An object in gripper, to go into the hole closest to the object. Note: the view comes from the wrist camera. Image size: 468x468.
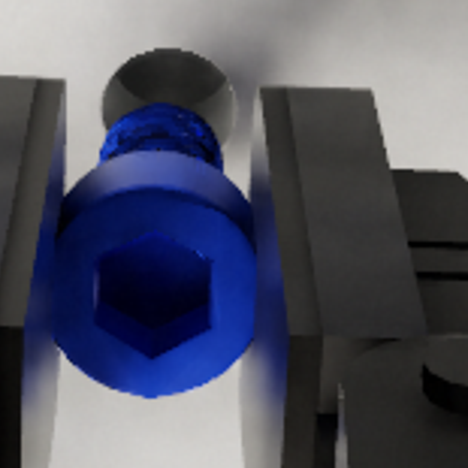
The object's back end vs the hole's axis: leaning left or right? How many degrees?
0°

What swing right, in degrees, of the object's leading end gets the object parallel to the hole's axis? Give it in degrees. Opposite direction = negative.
0

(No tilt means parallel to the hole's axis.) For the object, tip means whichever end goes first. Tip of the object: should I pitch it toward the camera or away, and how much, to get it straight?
Toward, 13°

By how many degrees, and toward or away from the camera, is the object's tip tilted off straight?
13 degrees, away from the camera.

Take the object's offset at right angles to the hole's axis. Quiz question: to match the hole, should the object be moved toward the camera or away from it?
Toward it

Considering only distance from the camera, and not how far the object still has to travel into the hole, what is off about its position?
It is too far from the camera

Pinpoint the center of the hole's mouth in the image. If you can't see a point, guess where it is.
(169, 110)

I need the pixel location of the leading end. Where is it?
(161, 160)

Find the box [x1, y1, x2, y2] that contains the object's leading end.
[98, 100, 223, 220]

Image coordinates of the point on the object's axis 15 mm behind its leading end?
(156, 226)

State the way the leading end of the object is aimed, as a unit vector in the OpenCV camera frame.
[-0.01, -0.30, 0.95]

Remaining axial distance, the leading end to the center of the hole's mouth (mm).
3.1 mm

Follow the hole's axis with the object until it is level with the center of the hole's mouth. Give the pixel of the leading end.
(162, 138)
